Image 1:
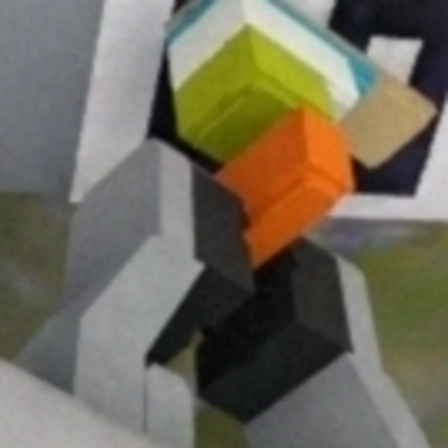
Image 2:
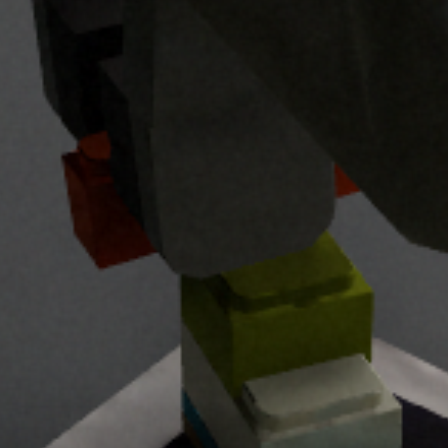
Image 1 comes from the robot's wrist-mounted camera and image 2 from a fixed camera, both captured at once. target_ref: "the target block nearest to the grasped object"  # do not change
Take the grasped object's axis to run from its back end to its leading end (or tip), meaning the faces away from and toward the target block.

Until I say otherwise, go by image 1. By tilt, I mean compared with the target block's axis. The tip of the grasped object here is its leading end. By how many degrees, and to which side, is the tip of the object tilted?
6° to the right
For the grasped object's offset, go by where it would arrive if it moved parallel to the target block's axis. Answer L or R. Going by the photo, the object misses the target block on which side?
L
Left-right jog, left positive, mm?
-4 mm
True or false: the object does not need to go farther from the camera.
True
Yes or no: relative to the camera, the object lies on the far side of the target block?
Yes
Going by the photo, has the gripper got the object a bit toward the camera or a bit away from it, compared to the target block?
A bit away from the camera, 2 mm.
